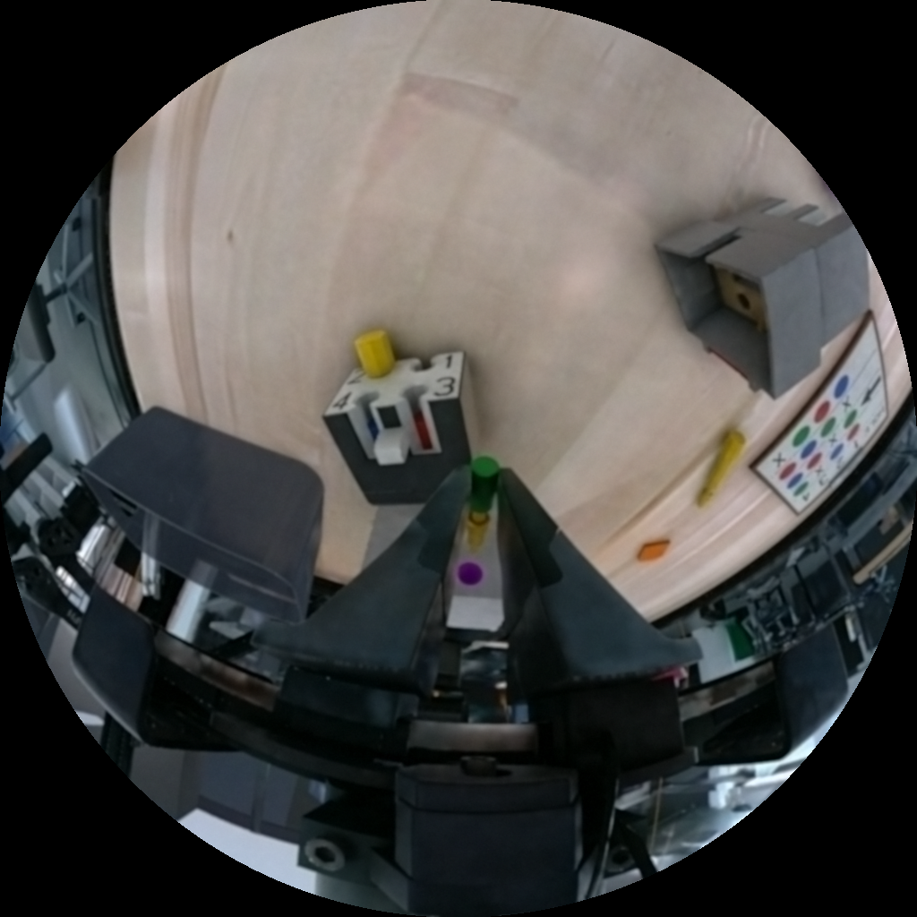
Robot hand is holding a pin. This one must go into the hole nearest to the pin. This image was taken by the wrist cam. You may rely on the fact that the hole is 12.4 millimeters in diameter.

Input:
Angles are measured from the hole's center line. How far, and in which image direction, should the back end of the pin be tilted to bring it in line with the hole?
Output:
4° to the right
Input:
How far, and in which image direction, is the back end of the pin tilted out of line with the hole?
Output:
4° to the left
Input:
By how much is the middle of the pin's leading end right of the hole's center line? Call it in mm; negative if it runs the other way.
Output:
-0.9
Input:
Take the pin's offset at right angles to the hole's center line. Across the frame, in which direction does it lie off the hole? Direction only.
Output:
left
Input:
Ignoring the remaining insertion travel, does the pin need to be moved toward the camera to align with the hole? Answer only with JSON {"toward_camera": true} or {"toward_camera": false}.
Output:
{"toward_camera": false}
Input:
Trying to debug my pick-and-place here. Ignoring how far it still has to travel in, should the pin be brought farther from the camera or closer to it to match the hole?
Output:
Farther
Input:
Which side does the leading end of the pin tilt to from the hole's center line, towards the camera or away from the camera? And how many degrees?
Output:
0°
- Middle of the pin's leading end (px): (473, 553)
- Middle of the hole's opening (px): (469, 573)
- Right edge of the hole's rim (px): (481, 576)
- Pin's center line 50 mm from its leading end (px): (483, 477)
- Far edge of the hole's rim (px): (472, 563)
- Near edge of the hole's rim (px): (467, 583)
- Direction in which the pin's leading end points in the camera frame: [-0.03, 0.73, 0.68]
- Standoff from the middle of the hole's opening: 25.8 mm
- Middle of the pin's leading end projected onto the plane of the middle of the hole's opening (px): (467, 576)
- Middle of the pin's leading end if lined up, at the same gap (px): (476, 550)
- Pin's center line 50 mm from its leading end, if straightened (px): (492, 480)
